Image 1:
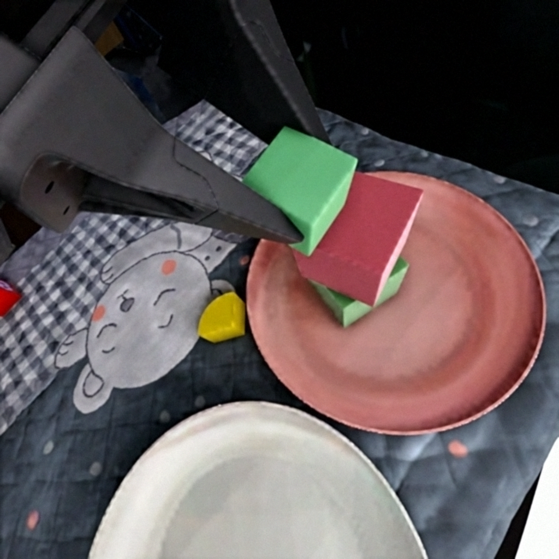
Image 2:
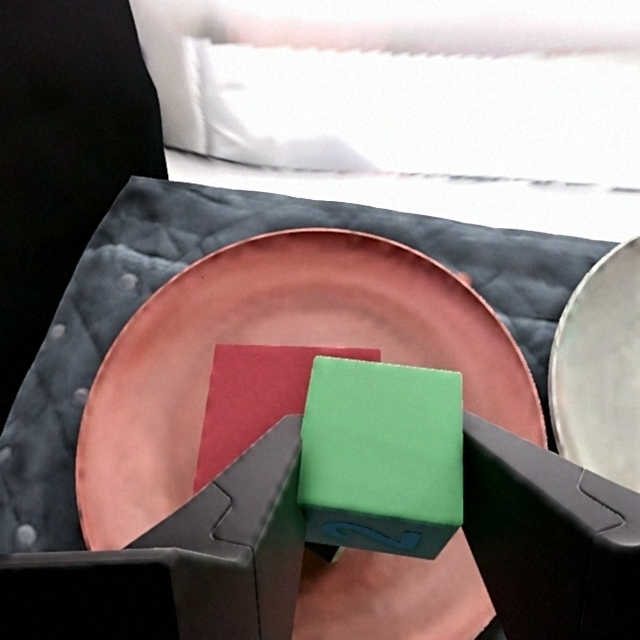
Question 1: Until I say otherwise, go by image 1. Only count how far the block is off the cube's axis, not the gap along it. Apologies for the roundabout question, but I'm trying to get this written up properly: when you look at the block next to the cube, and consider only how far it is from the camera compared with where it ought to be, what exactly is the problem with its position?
It's too close to the camera
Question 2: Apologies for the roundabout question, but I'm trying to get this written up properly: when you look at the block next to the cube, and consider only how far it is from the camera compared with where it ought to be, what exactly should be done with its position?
Move it farther from the camera
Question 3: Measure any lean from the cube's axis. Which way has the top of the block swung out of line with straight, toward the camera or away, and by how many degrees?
Toward the camera, 8°
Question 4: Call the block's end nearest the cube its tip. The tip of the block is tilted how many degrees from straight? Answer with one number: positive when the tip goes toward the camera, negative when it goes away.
-8°
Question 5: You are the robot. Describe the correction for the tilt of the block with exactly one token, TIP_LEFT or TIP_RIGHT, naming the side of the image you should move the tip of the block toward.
TIP_RIGHT
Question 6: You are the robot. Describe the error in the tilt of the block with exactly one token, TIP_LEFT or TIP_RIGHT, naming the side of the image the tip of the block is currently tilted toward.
TIP_LEFT
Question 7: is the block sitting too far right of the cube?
no
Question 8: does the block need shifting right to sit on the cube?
yes
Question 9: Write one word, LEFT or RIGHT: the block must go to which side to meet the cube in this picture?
RIGHT
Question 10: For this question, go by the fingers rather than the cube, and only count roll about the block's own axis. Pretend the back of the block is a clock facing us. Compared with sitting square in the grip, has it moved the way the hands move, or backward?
It has moved the way the hands move, 10°.
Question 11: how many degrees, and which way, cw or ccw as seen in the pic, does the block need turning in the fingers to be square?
10° ccw
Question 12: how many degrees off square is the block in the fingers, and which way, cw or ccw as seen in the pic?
10° cw
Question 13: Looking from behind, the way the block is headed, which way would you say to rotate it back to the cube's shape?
Counterclockwise.
